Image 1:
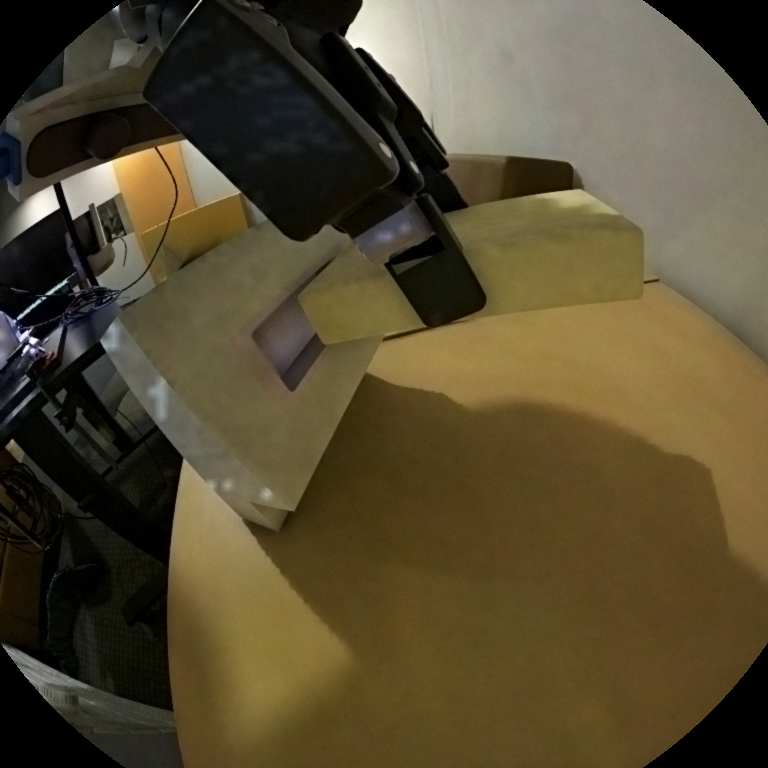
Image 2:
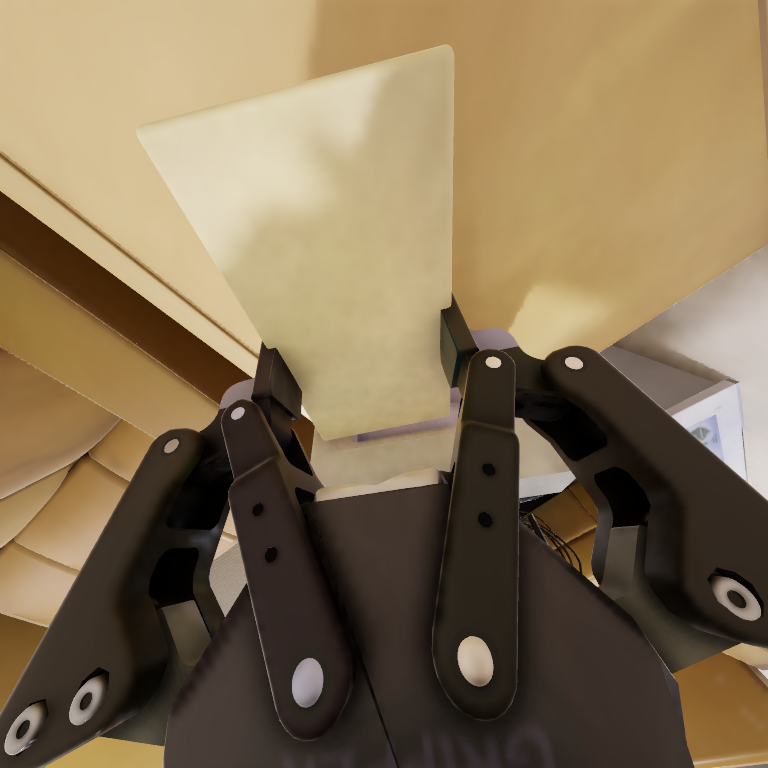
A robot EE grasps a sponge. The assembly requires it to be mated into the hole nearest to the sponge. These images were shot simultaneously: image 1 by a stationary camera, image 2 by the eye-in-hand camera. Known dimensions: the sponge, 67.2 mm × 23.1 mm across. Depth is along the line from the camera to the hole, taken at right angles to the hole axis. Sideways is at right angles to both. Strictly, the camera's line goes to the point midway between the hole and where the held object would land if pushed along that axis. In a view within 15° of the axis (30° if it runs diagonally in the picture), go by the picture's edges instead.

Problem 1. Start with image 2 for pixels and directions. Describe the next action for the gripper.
Tilt the sponge's tail end 3° toward the viewer, pivoting on its leading end. Move the sponge 16 mm to the right and 4 mm away from the viewer. Then guide it straight in.
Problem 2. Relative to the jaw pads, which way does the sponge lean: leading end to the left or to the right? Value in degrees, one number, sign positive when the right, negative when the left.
0
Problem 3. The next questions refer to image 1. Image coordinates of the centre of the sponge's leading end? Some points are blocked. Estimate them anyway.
(341, 283)
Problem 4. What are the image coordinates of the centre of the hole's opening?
(315, 313)
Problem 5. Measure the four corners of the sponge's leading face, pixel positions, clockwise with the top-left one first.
(294, 297), (356, 237), (372, 274), (322, 347)
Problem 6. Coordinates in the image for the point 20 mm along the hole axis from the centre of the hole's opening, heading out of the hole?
(352, 301)
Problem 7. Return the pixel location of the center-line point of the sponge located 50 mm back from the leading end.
(449, 255)
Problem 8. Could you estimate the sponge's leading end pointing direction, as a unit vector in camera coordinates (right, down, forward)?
[-0.89, 0.09, 0.44]
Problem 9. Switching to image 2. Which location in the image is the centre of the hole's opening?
(411, 412)
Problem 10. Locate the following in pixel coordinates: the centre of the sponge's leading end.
(384, 413)
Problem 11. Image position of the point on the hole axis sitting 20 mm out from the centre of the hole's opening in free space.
(409, 389)
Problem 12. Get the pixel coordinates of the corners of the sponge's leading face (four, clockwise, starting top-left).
(326, 409), (438, 387), (450, 417), (323, 442)
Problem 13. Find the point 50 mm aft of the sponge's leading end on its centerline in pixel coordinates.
(362, 335)
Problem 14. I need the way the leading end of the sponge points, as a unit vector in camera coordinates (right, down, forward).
[0.18, 0.72, 0.67]
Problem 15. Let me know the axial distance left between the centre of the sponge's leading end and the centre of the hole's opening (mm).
9 mm
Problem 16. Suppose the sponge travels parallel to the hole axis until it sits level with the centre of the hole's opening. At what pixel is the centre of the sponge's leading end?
(386, 422)
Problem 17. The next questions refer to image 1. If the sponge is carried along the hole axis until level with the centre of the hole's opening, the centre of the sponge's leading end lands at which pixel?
(326, 288)
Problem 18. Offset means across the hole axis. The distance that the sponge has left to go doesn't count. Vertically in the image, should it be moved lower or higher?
Lower
